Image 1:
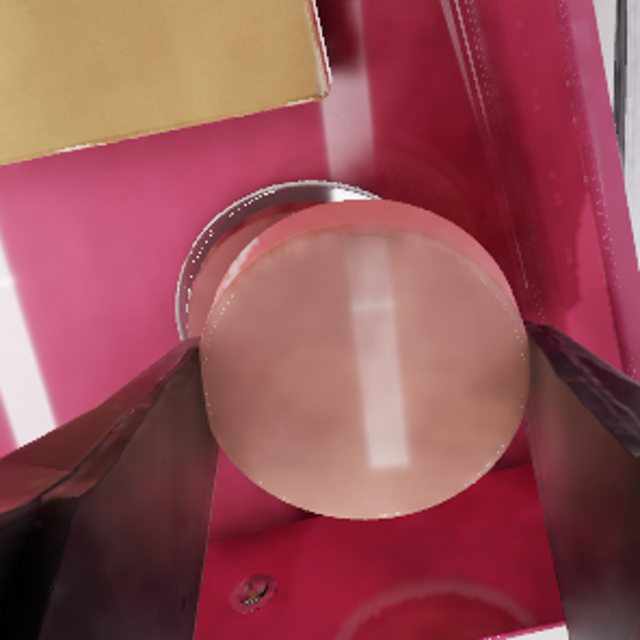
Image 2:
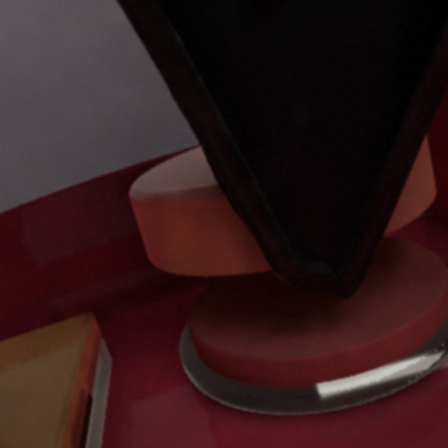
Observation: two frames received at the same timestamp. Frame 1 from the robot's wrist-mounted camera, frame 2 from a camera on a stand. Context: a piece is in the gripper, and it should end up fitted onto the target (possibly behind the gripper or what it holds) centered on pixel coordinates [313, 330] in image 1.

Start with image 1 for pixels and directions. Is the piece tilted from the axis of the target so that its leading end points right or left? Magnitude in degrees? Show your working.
Leading end at [364, 348]
10 mm back along its center line: [364, 376]
If it were straight, that would be at [365, 376]
The difference has a component of 0.6 px left
At about 5.94 px/mm, that's 0.6 / 5.94 = 0.1 mm
Its tail end leans asin(0.1 / 10) = 1° that way, so its leading end points right
So: right, 1°
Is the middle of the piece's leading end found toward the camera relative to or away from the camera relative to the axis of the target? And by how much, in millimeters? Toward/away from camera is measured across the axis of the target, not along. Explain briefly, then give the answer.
Image 1: leading end at [364, 348], target at [313, 330]
Image 2: leading end at [289, 210], target at [314, 283]
Let g be the gap along the axis, d the offset away from image 1's camera, and s the offset to the right in image 1
s ≈ 9.7 mm
In image 1 it looks 2.4 mm out along the axis: 0.45 g + 0.89 d - 0.06 s = 2.4
In image 2 it looks 14.5 mm out along the axis: 0.91 g - 0.03 d + 0.4 s = 14.5
Solving: g = 11.6 mm, d = -2.5 mm
So: toward, 2.5 mm
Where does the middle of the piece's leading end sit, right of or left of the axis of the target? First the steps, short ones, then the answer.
Leading end at [364, 348], target at [313, 330]
Gap along the axis ≈ 11.5 mm
Pushed straight on, it lands at [364, 320]
Its miss has a component of 50.4 px right
Scale that way ≈ 5.22 px/mm
Offset = 50.4 / 5.22 = 9.7 mm
So: right
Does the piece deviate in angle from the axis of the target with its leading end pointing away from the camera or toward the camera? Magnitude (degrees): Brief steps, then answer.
If it were straight, the piece would be seen about 28° from end-on
It's seen about 27° from end-on
Its tail end leans 28 - 27 = 1° toward the camera, so its leading end points away from the camera
So: away, 1°
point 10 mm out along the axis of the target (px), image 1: [310, 355]
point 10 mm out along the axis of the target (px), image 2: [303, 232]
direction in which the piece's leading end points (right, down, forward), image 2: [0.23, 0.84, 0.49]
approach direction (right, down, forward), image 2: [0.22, 0.85, 0.48]
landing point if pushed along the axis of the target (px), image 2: [301, 265]
